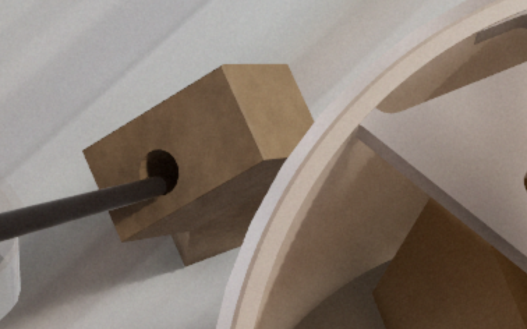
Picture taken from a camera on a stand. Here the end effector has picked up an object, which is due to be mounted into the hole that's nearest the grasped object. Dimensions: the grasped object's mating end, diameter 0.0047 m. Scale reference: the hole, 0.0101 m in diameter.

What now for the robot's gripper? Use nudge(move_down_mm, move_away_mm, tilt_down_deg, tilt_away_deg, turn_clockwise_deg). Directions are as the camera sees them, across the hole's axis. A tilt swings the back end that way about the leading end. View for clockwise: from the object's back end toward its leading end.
nudge(-2.9, 0.1, -4, 4, 0)
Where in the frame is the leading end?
[158, 185]
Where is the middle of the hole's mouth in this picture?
[159, 172]
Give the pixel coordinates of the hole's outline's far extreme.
[139, 174]
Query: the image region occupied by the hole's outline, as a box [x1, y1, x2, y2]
[139, 149, 178, 195]
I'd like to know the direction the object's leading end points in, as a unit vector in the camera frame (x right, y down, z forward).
[0.42, -0.07, 0.90]
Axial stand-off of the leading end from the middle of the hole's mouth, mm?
1 mm
